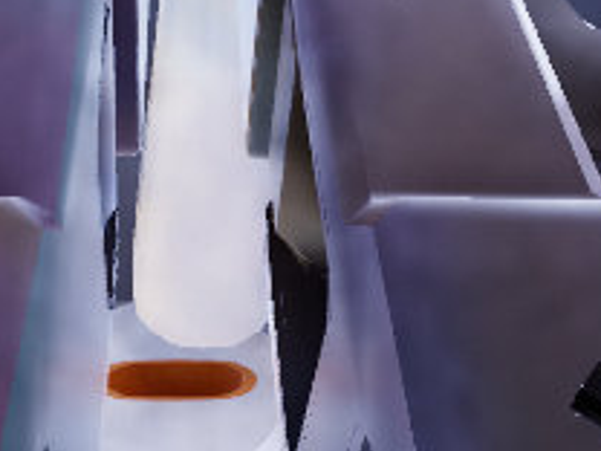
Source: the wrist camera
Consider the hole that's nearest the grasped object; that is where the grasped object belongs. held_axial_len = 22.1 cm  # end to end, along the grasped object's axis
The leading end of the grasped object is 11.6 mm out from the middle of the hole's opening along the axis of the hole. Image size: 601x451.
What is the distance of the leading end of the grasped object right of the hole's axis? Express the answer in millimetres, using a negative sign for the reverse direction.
+4
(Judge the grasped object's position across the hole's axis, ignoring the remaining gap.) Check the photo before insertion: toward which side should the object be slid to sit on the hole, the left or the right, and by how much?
The left, 4 mm
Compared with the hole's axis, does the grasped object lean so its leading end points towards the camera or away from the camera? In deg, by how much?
0°
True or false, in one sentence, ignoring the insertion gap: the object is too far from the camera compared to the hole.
False, it is not too far from the camera.
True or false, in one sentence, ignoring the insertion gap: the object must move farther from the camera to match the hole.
True, it must move farther from the camera.
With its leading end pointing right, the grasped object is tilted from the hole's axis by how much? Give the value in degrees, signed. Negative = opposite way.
0
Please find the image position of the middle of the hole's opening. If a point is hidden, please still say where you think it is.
(174, 379)
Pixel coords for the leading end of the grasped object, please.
(204, 343)
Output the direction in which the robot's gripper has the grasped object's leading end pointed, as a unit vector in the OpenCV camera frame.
[-0.03, 0.70, 0.71]
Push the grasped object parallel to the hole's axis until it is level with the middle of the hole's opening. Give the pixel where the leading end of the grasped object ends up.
(202, 386)
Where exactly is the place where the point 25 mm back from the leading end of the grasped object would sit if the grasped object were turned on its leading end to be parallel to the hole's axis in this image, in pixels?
(208, 229)
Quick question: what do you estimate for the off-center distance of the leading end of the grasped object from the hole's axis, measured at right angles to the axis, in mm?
5
